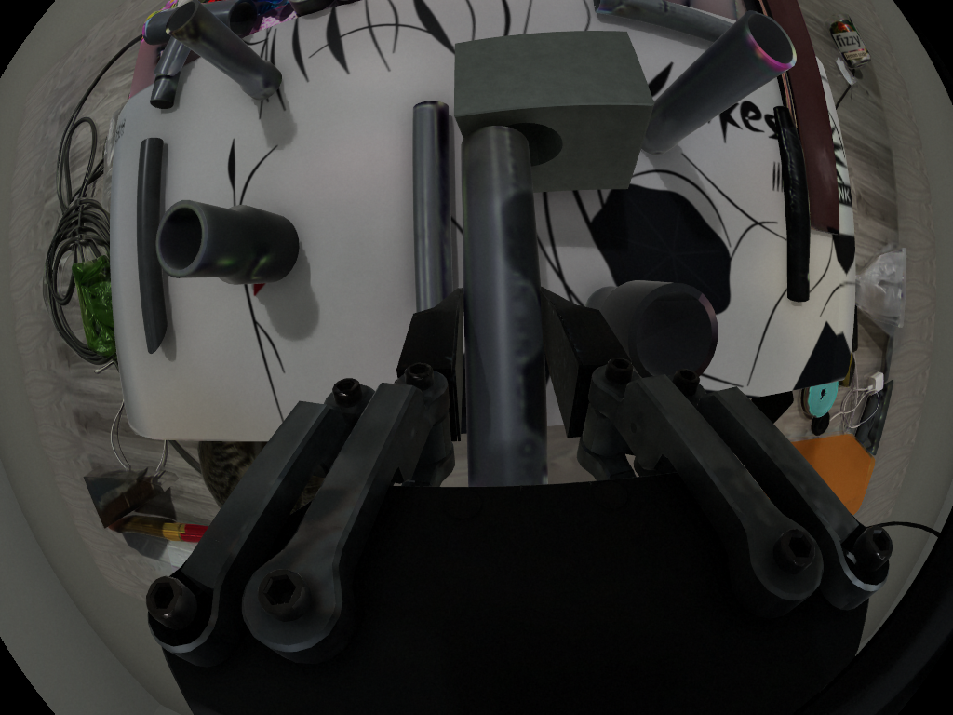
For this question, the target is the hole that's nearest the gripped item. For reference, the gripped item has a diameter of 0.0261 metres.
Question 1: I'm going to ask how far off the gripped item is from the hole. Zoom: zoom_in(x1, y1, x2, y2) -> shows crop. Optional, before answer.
zoom_in(280, 10, 700, 430)
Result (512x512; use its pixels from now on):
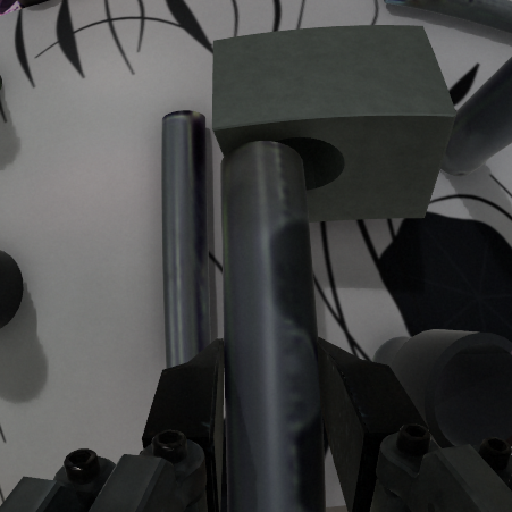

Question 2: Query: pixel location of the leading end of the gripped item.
(261, 166)

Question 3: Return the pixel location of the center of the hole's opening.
(297, 166)

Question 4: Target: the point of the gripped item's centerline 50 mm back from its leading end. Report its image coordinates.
(269, 308)

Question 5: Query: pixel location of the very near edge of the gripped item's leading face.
(258, 140)

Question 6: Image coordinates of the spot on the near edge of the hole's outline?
(297, 137)

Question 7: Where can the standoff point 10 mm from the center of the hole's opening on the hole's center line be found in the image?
(300, 190)

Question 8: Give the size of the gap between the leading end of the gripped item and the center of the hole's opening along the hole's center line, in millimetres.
2.6 mm

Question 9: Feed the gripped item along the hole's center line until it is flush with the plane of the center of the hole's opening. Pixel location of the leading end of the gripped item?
(261, 159)

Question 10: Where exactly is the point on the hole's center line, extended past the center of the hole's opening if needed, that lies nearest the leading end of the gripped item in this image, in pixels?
(298, 172)

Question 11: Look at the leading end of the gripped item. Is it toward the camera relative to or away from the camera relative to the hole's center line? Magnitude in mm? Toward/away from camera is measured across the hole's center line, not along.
toward, 4.7 mm

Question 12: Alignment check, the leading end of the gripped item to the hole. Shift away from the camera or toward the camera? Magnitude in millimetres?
away, 4.7 mm

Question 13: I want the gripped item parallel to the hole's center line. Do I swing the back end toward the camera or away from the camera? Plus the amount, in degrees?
away, 1°

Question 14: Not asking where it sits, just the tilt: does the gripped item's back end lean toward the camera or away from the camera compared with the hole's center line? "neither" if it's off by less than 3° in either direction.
neither

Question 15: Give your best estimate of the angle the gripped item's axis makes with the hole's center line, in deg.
1°
